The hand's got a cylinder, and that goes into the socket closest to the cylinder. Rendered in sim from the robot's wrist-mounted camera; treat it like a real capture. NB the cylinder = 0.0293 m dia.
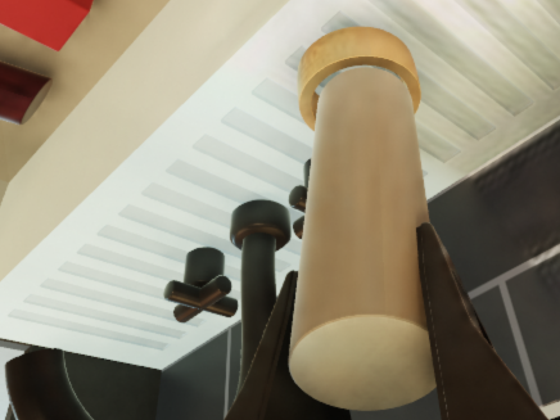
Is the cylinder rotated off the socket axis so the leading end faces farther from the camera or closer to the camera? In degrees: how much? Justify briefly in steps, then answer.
Leading end at x=365, y=108
50 mm back along its center line: x=366, y=221
If it were straight, that would be at x=387, y=249
The difference has a component of 25.9 px closer to the camera
At about 2.2 px/mm, that's 25.9 / 2.2 = 11.8 mm
Its back end leans asin(11.8 / 50) = 14° that way, so its leading end points farther from the camera
=> farther, 14°

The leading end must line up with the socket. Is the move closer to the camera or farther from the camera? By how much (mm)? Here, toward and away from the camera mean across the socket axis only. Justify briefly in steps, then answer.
Leading end at x=365, y=108, socket at x=360, y=103
Gap along the axis ≈ 10.2 mm
Pushed straight in, it lands at x=361, y=86
Its miss has a component of 16.8 px closer to the camera
Scale that way ≈ 2.21 px/mm
Offset = 16.8 / 2.21 = 7.6 mm
=> farther, 7.6 mm
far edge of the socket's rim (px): x=365, y=135
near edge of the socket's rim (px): x=354, y=66
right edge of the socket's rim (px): x=409, y=95
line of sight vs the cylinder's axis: 32°
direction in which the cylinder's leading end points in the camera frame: [-0.02, -0.56, 0.83]
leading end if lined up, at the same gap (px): x=364, y=125
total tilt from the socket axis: 14°
